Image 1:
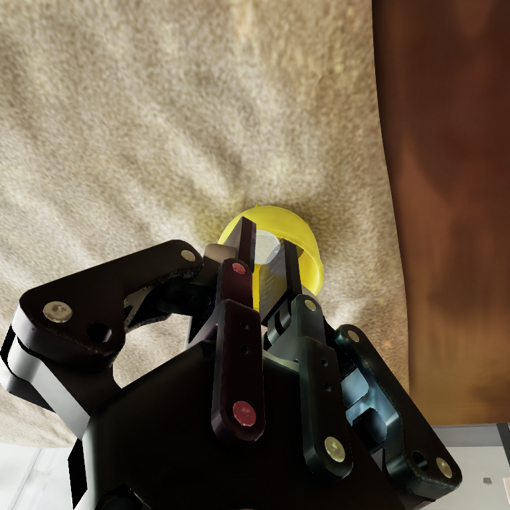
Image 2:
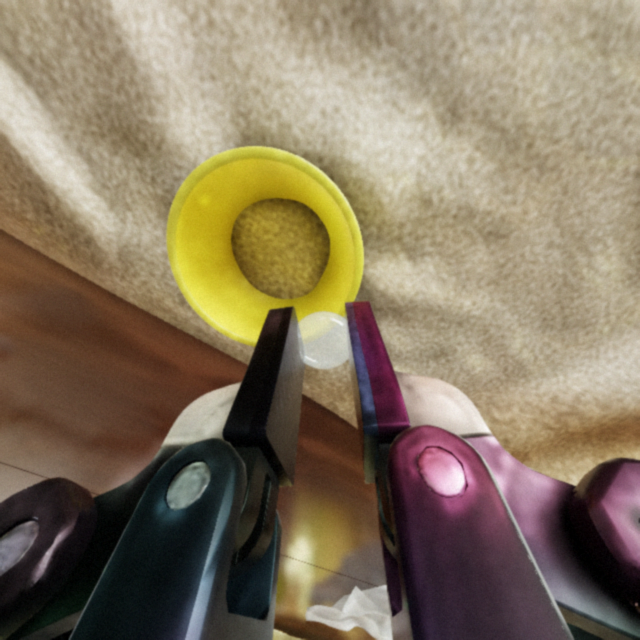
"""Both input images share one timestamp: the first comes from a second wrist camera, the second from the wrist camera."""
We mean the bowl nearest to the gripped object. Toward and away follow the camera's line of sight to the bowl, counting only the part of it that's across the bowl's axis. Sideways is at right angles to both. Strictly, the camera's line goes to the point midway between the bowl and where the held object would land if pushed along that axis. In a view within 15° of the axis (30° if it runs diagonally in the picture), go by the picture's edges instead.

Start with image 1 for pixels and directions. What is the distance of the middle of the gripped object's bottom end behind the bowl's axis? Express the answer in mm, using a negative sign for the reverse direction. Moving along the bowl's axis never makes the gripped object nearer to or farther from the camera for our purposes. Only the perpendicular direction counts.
-27
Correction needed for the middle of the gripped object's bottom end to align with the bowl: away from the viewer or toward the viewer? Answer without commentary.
away
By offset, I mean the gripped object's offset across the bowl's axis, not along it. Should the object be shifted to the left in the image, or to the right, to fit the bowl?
It should be shifted to the right.
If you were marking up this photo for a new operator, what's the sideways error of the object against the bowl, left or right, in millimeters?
Left, 5 mm
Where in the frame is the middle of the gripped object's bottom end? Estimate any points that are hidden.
x=260, y=242
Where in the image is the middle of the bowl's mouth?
x=264, y=276
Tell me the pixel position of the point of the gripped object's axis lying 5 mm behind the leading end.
x=259, y=250
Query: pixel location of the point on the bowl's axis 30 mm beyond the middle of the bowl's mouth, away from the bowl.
x=257, y=323
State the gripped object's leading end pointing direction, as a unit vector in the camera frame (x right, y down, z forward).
[0.12, -0.67, 0.73]
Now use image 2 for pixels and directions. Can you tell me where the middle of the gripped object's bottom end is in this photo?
x=323, y=335
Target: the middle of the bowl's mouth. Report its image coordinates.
x=264, y=266
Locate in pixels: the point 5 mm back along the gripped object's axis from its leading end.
x=323, y=344
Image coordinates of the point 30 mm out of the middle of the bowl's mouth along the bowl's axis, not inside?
x=223, y=299
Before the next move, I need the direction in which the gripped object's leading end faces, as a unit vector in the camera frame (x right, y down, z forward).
[0.02, -0.43, 0.90]
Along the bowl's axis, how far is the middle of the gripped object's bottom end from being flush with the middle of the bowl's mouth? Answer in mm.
5 mm
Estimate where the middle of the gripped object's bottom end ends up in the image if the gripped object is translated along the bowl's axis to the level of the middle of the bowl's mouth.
x=323, y=328
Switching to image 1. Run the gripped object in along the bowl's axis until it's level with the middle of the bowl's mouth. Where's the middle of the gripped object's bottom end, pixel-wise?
x=261, y=235
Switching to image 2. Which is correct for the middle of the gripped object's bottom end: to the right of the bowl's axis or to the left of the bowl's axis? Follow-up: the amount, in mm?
right, 24 mm
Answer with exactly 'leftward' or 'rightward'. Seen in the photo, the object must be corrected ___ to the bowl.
leftward
